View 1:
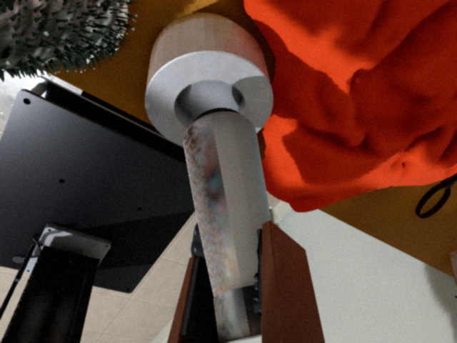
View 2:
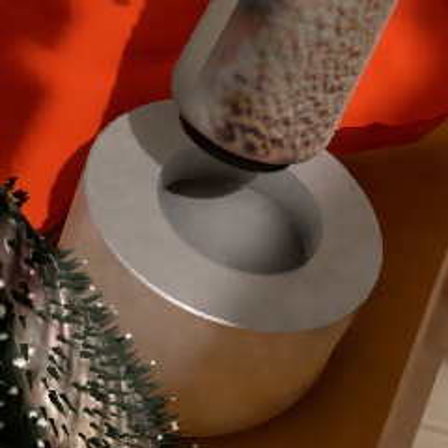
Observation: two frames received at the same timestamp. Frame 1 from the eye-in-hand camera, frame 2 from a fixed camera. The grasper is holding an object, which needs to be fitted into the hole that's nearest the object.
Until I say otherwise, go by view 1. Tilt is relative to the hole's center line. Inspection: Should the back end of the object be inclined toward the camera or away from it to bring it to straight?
The back end should be inclined 6° toward the camera.

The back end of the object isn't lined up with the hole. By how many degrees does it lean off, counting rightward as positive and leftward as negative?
+5°

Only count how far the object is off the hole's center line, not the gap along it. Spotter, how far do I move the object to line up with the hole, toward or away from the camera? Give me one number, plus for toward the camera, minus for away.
-8.6 mm

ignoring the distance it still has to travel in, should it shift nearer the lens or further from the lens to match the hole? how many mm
further from the lens, 8.6 mm

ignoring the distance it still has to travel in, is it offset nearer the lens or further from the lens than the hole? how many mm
nearer the lens, 8.6 mm

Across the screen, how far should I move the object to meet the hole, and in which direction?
4.0 mm to the left

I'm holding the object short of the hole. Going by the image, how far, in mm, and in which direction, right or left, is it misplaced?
4.0 mm, right
